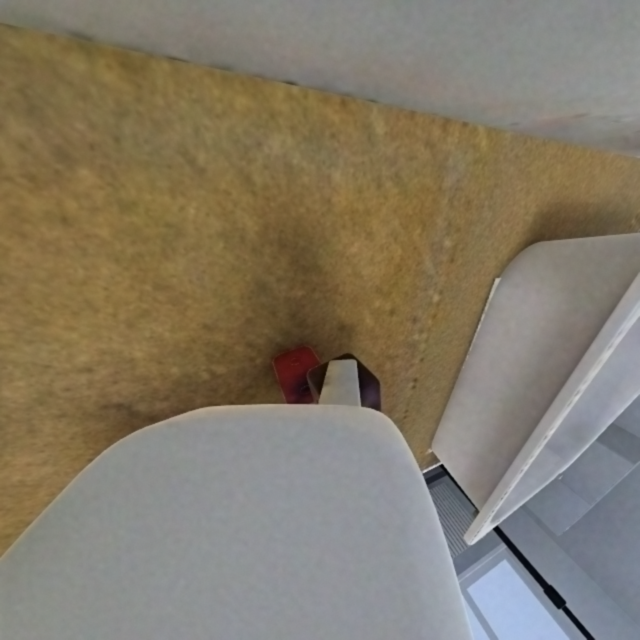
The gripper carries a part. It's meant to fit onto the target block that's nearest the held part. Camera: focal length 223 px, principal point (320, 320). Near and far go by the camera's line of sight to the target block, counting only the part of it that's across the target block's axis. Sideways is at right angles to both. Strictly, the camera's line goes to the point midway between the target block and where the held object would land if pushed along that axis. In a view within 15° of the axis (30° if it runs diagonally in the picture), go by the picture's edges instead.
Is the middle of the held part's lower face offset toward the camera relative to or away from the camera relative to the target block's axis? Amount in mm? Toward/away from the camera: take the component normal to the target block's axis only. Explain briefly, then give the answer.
Leading end at (331, 377), target block at (306, 390)
Gap along the axis ≈ 3.4 mm
Pushed straight on, it lands at (329, 374)
Its miss has a component of 1.9 px toward the camera
Scale that way ≈ 0.97 px/mm
Offset = 1.9 / 0.97 = 2.0 mm
So: Toward, 2.0 mm
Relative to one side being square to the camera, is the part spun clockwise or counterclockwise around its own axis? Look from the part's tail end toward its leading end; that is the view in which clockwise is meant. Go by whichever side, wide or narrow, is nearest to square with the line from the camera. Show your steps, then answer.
Across its leading end, its midline runs from (309, 388) to (351, 367)
Square to the camera, that would run from (312, 392) to (349, 362)
So it's rolled about 19° clockwise
So: Clockwise
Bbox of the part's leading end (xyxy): [304, 349, 353, 404]
